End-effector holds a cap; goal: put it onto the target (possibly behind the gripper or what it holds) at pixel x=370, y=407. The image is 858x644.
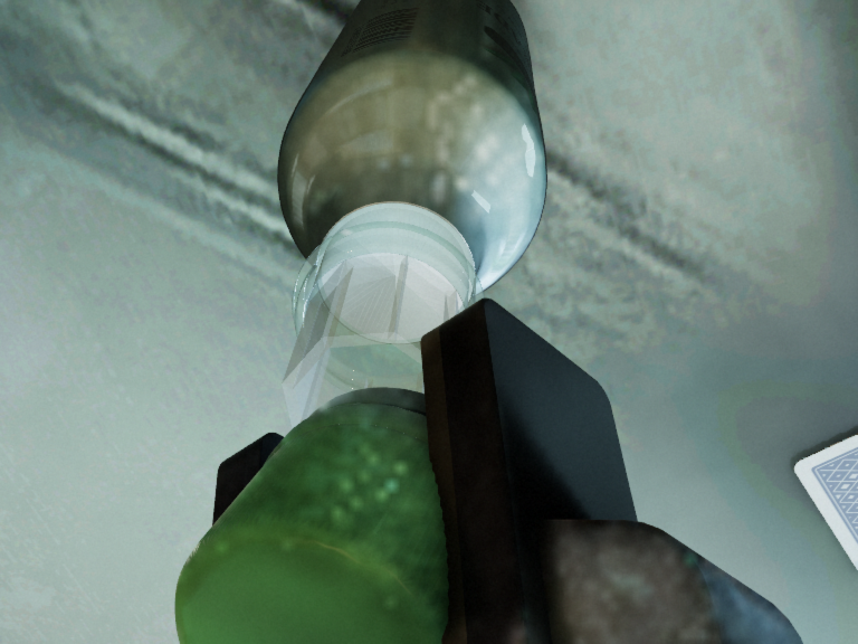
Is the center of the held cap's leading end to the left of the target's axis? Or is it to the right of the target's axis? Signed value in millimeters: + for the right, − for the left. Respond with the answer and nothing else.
+5

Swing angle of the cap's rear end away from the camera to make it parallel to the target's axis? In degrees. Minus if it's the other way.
+3

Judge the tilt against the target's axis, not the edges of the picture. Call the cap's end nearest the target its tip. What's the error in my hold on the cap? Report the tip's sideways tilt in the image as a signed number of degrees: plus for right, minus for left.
15°

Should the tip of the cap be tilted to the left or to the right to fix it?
The tip should be tilted to the left.
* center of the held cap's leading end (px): (403, 497)
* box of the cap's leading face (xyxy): [289, 385, 526, 599]
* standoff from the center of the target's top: 15 mm
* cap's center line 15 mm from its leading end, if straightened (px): (390, 614)
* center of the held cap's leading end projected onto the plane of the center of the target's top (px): (413, 411)
